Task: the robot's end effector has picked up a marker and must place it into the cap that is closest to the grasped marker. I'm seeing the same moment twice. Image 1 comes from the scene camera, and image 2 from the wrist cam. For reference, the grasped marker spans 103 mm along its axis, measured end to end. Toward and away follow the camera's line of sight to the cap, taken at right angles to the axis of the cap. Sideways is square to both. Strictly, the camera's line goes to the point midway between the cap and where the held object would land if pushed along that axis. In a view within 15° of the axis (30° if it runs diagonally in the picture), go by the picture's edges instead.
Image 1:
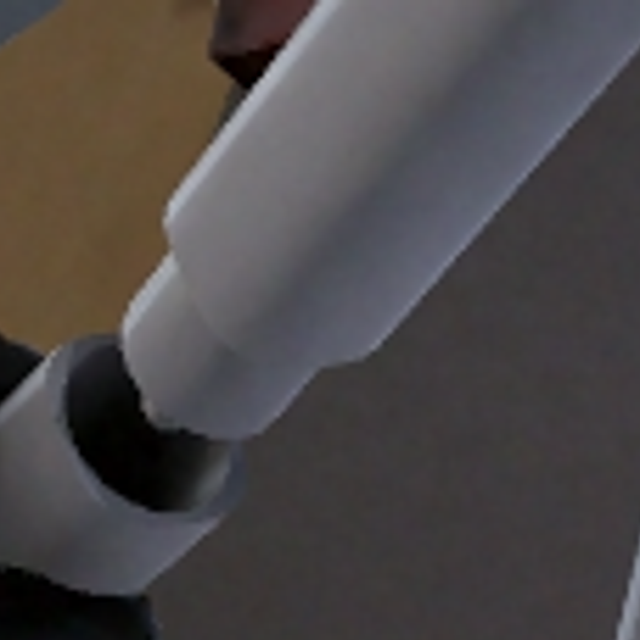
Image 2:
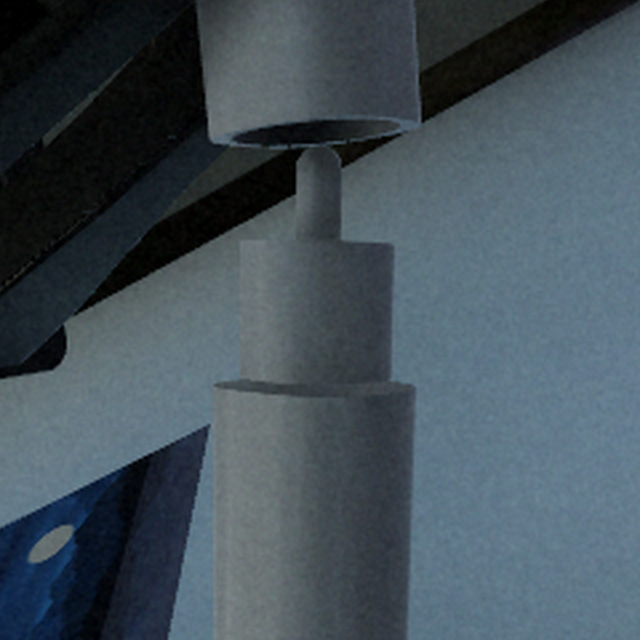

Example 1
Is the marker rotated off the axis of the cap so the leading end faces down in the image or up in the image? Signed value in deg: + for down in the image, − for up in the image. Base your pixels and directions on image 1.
5

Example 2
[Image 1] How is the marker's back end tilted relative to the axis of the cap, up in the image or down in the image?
up
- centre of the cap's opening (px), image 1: [147, 428]
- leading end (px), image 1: [158, 418]
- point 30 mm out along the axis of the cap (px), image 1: [437, 160]
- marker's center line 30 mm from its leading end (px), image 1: [401, 117]
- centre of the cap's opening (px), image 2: [316, 133]
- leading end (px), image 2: [319, 145]
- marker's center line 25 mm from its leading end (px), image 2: [314, 518]
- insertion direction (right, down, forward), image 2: [-0.08, -0.98, -0.20]
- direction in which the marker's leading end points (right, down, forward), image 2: [0.02, -0.98, -0.19]
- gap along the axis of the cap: 0.8 mm
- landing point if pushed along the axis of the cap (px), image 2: [318, 132]
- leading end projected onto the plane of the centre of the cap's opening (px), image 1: [151, 424]

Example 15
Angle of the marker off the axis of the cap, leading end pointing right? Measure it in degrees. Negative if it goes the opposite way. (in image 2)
6

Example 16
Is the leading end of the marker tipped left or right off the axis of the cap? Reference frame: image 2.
right
